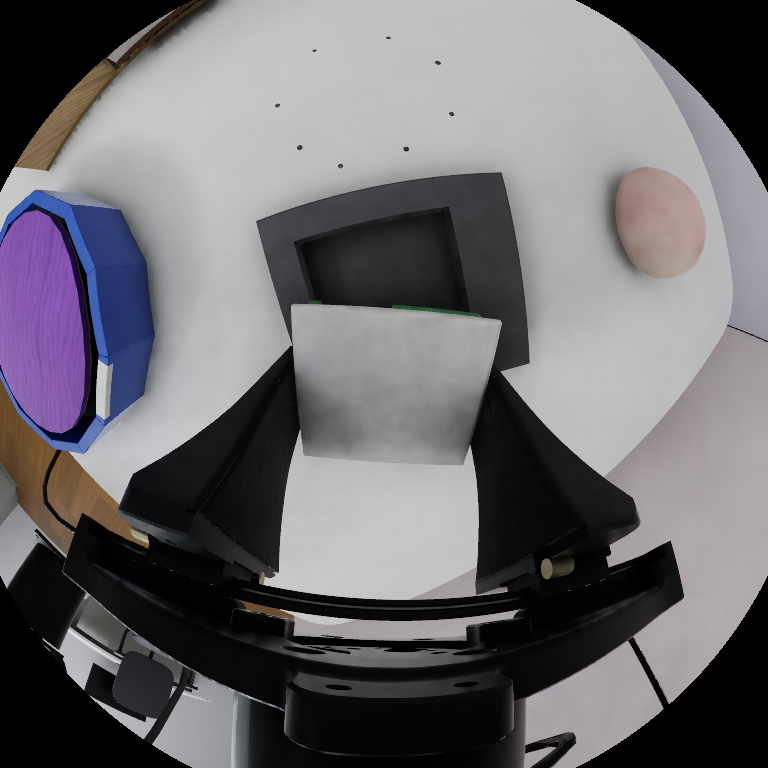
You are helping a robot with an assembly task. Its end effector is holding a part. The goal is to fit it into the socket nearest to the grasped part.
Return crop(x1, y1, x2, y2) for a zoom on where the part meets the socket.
crop(170, 80, 600, 510)
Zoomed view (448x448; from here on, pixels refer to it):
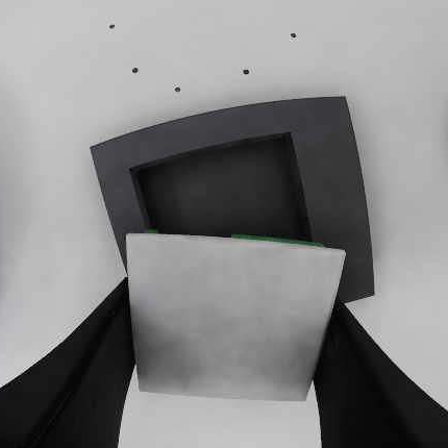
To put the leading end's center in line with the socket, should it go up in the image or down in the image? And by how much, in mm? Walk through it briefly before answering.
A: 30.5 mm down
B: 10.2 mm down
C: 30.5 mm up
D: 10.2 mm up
Leading end at (229, 298), socket at (226, 209)
Gap along the axis ≈ 8.7 mm
Pushed straight in, it lands at (226, 291)
Its miss has a component of 82.1 px down in the image
Scale that way ≈ 2.69 px/mm
Offset = 82.1 / 2.69 = 30.5 mm
So: C
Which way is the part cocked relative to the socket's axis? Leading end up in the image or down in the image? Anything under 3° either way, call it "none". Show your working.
Leading end at (229, 298)
20 mm back along its center line: (229, 328)
If it were straight, that would be at (237, 320)
The difference has a component of 7.3 px down in the image
At about 3.13 px/mm, that's 7.3 / 3.13 = 2.3 mm
Its rear end leans asin(2.3 / 20) = 7° that way, so its leading end points up in the image
So: Up
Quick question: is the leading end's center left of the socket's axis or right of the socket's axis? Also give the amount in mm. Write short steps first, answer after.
Leading end at (229, 298), socket at (226, 209)
Gap along the axis ≈ 8.7 mm
Pushed straight in, it lands at (226, 291)
Its miss has a component of 0.8 px right
Scale that way ≈ 2.74 px/mm
Offset = 0.8 / 2.74 = 0.3 mm
So: Right, 0.3 mm
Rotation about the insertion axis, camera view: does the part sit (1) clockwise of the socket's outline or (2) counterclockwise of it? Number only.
1
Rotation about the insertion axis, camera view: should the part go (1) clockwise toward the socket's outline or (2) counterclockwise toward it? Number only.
2
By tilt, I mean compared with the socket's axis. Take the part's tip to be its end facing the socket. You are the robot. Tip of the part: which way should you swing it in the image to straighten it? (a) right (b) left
b
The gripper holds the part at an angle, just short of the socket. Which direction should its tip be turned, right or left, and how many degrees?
Left, 6 degrees
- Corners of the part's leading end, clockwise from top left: (146, 229), (321, 243), (297, 356), (151, 346)
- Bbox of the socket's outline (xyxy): [128, 131, 314, 291]
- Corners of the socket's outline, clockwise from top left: (128, 168), (290, 131), (314, 253), (164, 291)
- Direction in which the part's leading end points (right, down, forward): [0.02, -0.49, 0.87]
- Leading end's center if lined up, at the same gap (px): (229, 210)
